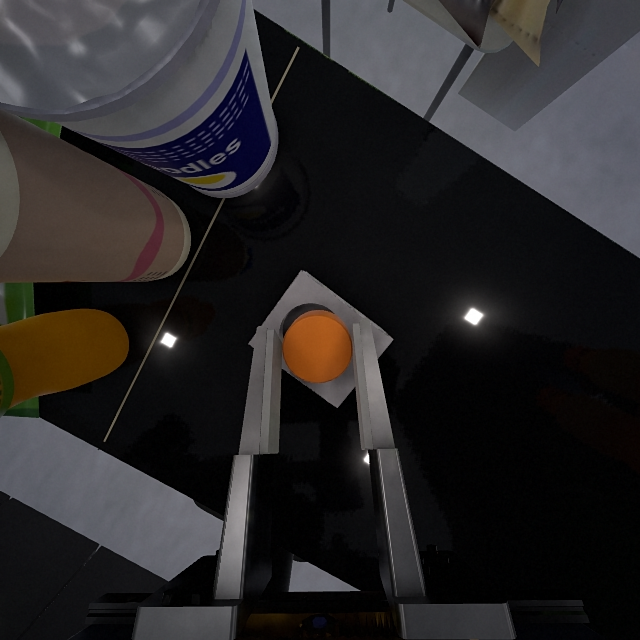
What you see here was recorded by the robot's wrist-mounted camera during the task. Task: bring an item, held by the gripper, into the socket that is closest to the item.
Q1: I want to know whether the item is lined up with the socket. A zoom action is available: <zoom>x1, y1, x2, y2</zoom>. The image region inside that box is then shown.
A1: <zoom>220, 240, 380, 400</zoom>
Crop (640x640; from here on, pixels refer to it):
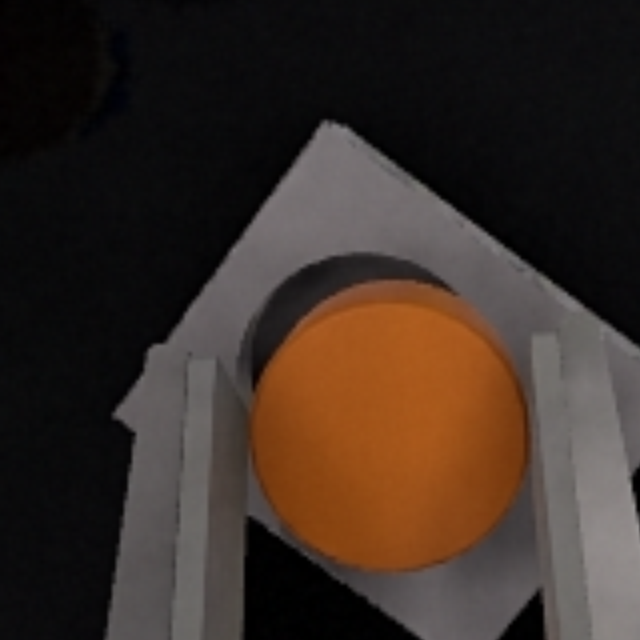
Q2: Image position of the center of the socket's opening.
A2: (363, 380)
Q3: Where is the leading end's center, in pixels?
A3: (395, 404)
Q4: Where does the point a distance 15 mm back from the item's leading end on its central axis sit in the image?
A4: (389, 434)
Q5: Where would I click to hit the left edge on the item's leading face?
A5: (269, 403)
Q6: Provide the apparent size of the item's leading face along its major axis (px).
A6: 252 px
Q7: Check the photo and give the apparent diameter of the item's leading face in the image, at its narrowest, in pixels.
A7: 243 px
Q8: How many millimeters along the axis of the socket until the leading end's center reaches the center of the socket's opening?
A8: Unclear when looking along the axis: probably 10 to 26 mm. A side view would help.
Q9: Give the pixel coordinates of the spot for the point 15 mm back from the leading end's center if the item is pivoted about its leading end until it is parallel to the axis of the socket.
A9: (389, 434)
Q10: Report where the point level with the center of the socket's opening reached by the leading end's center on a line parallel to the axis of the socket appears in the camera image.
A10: (399, 383)
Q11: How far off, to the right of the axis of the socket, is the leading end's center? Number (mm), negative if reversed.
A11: 5.0
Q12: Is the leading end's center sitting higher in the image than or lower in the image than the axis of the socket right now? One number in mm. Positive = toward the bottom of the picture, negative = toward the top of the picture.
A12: 0.4
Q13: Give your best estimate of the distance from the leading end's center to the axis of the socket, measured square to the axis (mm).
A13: 5.0 mm
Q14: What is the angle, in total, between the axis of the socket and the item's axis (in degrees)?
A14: 0 deg
